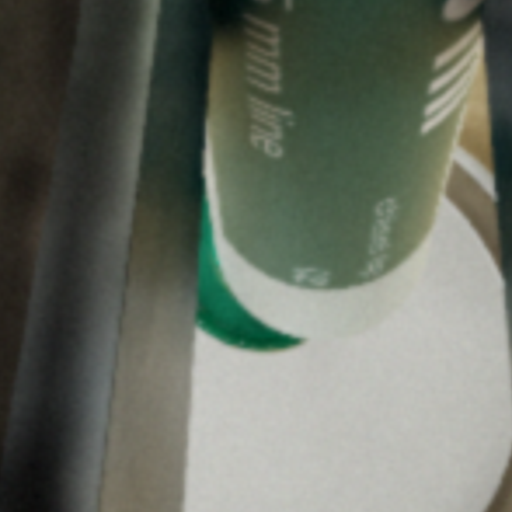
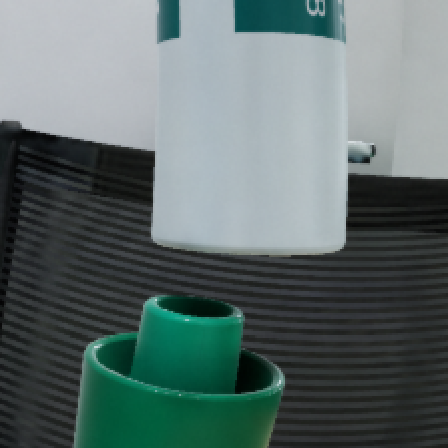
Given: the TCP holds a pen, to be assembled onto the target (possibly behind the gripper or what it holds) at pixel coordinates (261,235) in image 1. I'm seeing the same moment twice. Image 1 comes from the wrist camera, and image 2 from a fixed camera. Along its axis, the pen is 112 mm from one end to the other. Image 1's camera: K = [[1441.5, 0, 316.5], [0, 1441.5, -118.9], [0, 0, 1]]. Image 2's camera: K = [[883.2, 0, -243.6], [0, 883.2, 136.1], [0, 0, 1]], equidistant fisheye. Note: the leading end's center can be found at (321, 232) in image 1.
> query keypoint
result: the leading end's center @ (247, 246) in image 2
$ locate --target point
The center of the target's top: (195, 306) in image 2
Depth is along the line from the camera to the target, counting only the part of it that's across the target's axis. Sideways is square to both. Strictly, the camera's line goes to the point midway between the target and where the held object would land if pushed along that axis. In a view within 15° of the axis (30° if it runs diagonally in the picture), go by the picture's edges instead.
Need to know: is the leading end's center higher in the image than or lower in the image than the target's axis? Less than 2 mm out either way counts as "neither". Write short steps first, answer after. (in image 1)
Leading end at (321, 232), target at (261, 235)
Gap along the axis ≈ 5.3 mm
Pushed straight on, it lands at (320, 241)
Its miss has a component of 6.2 px down in the image
Scale that way ≈ 11.45 px/mm
Offset = 6.2 / 11.45 = 0.5 mm
Answer: neither

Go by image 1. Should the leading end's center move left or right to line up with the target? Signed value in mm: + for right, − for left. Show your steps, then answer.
Leading end at (321, 232), target at (261, 235)
Gap along the axis ≈ 5.3 mm
Pushed straight on, it lands at (320, 241)
Its miss has a component of 59.7 px right
Scale that way ≈ 11.24 px/mm
Offset = 59.7 / 11.24 = 5.3 mm
Answer: -5.3

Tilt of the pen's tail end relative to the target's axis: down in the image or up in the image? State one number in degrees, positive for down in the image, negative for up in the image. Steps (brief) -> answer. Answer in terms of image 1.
Leading end at (321, 232)
30 mm back along its center line: (328, 113)
If it were straight, that would be at (329, 163)
The difference has a component of 49.7 px up in the image
At about 14.87 px/mm, that's 49.7 / 14.87 = 3.3 mm
Its tail end leans asin(3.3 / 30) = 6° that way, so its leading end points down in the image
Answer: -6
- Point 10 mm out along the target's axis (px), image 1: (258, 217)
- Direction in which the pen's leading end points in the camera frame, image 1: [-0.01, 0.48, 0.88]
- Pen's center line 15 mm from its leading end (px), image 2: (251, 79)
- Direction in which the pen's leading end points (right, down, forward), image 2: [-0.03, 1.00, -0.02]
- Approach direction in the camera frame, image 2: [-0.06, 0.99, 0.08]
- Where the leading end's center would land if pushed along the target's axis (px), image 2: (238, 303)
